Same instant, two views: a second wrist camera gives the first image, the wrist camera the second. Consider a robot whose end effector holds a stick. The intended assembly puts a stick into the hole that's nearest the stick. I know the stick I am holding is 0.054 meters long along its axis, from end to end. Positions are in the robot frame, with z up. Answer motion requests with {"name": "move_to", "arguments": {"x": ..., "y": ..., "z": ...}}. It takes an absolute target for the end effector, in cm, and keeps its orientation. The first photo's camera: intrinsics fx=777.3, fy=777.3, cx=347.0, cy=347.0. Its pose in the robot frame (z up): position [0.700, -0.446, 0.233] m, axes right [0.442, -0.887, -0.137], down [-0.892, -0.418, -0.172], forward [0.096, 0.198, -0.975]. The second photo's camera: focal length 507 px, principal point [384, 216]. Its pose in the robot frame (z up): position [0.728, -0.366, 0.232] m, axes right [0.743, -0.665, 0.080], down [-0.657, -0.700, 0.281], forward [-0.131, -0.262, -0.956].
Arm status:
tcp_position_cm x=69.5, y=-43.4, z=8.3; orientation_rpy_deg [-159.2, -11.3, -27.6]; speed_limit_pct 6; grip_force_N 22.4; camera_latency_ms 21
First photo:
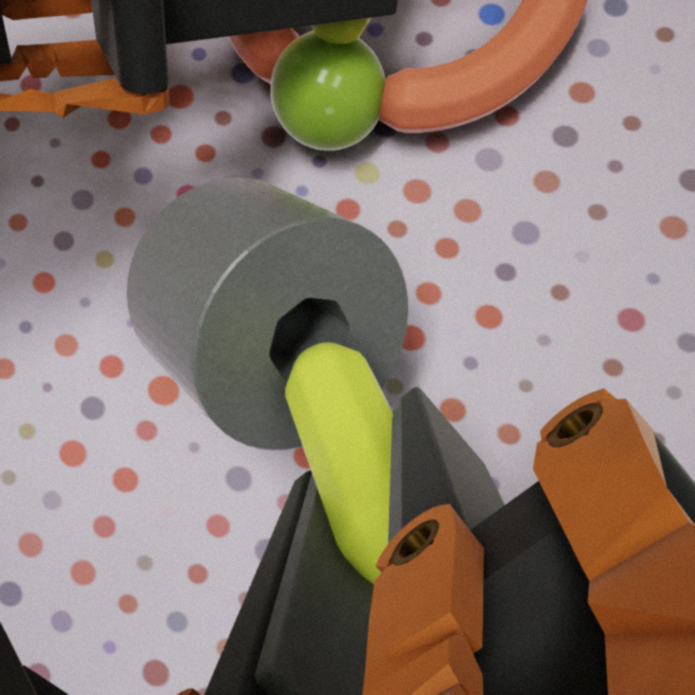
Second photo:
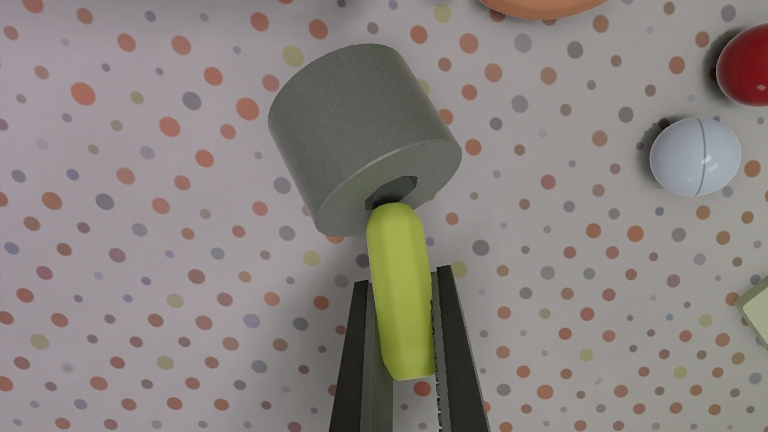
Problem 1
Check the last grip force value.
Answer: 22.4 N
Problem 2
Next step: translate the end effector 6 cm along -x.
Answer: {"name": "move_to", "arguments": {"x": 63.5, "y": -43.4, "z": 8.3}}
